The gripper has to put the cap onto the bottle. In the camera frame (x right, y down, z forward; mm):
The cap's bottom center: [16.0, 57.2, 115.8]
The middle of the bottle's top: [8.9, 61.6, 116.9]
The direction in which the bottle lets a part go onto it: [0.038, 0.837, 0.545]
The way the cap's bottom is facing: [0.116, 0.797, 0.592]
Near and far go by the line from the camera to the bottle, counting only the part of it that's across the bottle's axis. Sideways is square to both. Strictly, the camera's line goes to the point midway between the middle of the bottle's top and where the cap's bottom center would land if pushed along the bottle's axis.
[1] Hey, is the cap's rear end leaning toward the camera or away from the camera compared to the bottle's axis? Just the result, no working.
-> toward
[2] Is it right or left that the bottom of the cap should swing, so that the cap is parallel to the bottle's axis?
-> left
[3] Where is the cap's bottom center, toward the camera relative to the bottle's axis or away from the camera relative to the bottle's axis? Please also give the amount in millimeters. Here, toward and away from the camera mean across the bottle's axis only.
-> away, 2 mm
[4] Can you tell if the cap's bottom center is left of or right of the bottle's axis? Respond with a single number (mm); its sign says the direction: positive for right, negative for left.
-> 7
